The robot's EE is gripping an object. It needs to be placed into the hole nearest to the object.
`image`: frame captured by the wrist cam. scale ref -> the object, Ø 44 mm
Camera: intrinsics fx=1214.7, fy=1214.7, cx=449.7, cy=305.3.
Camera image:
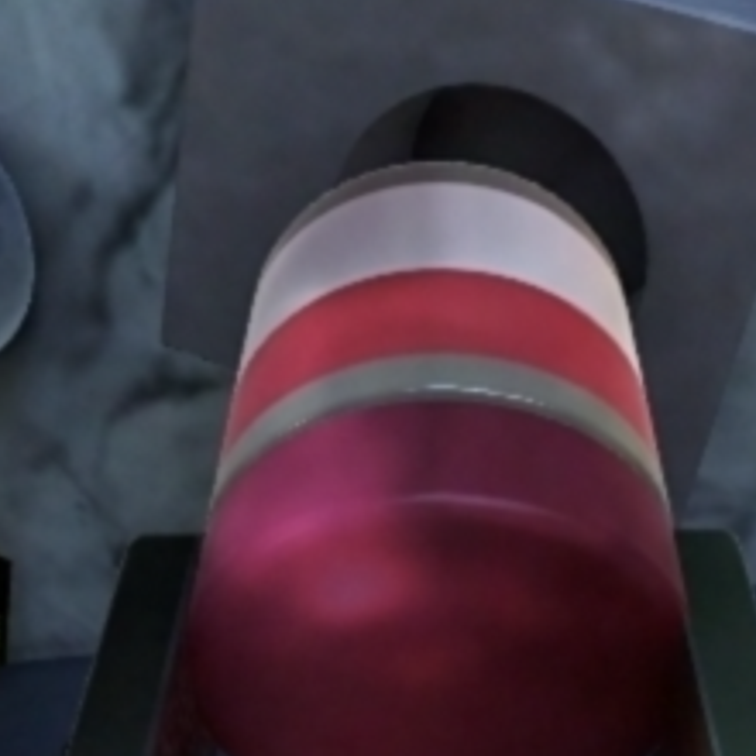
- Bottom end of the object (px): (439, 314)
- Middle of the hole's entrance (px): (481, 250)
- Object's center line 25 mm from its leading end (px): (439, 455)
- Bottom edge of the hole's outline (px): (480, 400)
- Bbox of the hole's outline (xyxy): [330, 83, 647, 401]
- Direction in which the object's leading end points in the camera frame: [-0.01, -0.58, 0.82]
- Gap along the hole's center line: 24 mm
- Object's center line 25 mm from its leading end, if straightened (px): (356, 404)
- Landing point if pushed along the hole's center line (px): (496, 251)
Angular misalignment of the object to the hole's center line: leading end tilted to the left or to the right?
Left
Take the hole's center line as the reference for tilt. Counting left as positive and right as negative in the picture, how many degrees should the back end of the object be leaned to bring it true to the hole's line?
19°
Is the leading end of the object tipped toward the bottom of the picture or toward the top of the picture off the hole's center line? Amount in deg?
13° up
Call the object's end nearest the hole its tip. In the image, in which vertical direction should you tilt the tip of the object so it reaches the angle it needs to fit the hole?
Down
